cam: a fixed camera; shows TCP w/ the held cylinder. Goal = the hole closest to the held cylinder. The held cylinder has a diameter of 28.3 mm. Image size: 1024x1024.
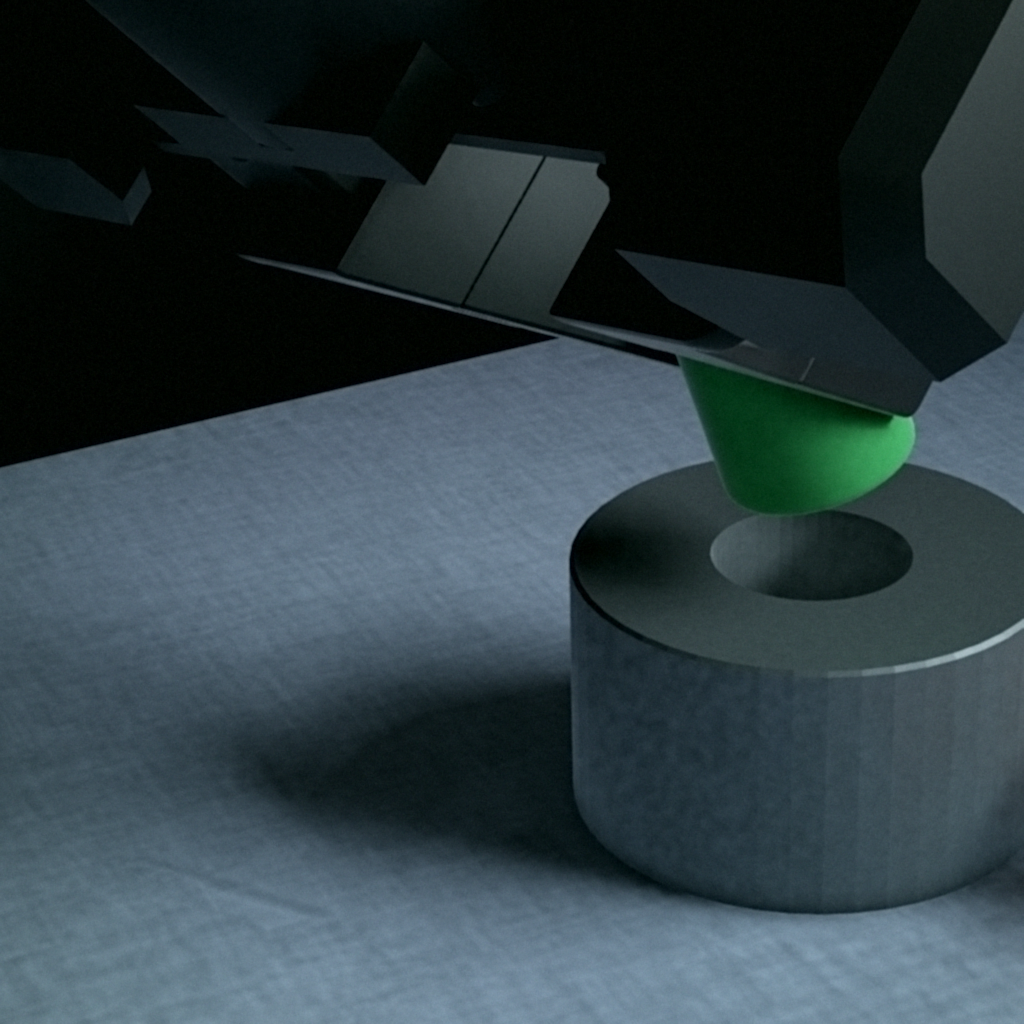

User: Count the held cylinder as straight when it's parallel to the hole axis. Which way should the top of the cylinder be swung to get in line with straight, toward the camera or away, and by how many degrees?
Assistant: Away from the camera, 6°
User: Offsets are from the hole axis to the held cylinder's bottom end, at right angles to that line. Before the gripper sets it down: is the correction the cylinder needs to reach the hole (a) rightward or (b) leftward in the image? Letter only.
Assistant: b
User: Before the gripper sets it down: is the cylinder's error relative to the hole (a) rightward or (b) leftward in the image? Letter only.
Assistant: a
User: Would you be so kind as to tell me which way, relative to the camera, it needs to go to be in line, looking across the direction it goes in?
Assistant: Away from the camera
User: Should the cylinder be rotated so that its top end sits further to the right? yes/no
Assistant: yes
